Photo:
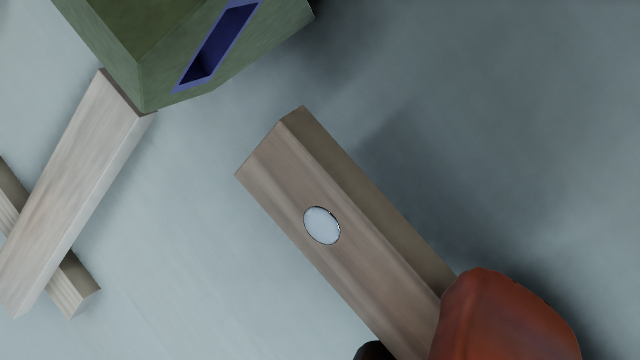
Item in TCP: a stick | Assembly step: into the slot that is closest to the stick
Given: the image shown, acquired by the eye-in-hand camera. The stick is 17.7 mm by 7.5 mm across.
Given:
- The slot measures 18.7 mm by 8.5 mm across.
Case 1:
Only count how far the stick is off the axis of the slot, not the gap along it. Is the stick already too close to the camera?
No
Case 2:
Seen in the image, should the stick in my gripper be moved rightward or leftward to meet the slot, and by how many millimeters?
Rightward, 4 mm
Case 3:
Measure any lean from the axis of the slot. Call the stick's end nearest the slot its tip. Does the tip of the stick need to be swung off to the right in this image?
Yes.
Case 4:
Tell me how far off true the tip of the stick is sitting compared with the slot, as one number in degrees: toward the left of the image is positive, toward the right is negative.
2°
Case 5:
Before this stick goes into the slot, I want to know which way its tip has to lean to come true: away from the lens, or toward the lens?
Away from the lens
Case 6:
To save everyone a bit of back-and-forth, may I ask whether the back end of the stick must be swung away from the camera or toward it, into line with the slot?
Toward
